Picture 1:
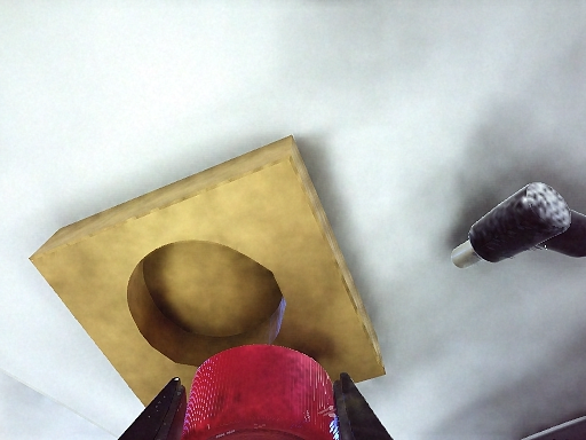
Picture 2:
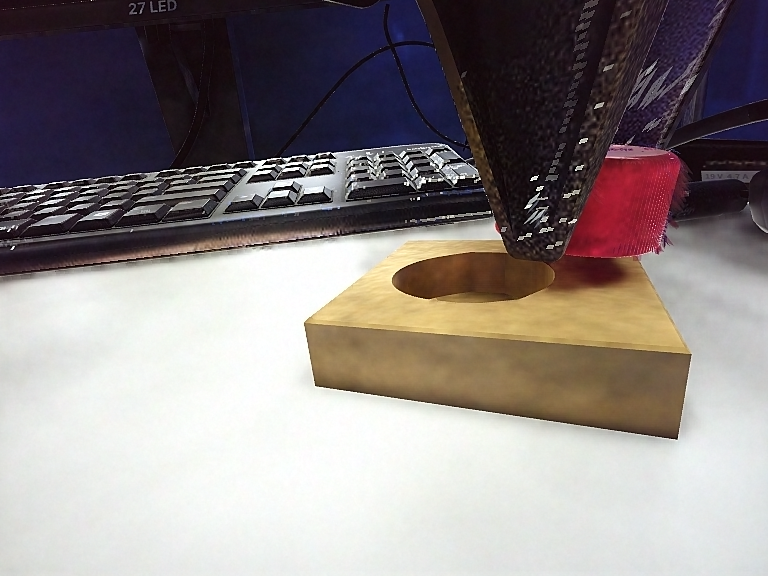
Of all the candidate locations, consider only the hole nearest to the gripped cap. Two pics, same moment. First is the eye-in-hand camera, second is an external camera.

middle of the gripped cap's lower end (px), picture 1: (266,390)
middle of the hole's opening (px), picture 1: (206,309)
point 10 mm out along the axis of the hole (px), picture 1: (197,339)
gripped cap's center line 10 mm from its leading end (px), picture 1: (263,431)
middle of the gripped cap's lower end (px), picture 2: (577,237)
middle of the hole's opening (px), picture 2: (471,273)
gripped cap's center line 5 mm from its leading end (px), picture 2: (581,214)
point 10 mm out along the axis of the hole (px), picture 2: (470,229)
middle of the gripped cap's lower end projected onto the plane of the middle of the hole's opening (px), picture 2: (575,267)
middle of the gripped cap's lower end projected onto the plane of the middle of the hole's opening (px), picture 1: (267,368)

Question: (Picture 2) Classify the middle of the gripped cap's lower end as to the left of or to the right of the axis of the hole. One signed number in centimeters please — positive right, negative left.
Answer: 2.18

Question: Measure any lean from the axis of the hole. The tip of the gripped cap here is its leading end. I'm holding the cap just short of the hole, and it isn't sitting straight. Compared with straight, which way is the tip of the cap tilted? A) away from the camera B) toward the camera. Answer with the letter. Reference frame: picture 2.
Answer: A

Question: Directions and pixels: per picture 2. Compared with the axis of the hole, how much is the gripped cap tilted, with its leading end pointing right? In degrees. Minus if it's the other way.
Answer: -7

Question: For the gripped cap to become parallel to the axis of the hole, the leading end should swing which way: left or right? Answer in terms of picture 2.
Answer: right
